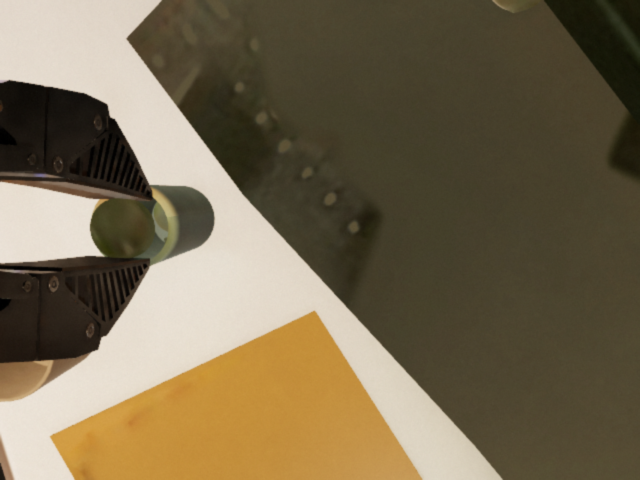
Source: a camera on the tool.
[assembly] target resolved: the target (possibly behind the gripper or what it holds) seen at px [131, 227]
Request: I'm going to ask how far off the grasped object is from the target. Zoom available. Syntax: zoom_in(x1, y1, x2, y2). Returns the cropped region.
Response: zoom_in(90, 170, 220, 300)
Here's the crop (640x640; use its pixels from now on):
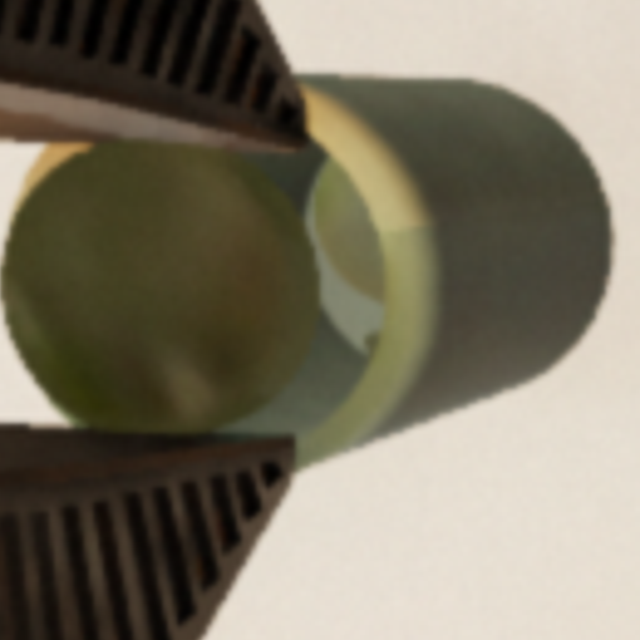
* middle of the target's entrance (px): (206, 281)
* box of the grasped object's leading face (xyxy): [41, 138, 322, 429]
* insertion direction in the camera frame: [0.05, -0.10, 0.99]
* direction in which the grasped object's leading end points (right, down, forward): [0.10, -0.11, 0.99]
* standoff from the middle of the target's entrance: 4 mm
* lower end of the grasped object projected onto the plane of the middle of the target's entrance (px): (204, 281)
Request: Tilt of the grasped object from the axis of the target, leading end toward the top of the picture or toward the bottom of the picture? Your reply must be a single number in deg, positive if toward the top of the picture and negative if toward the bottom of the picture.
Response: 0.2
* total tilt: 3.0 deg
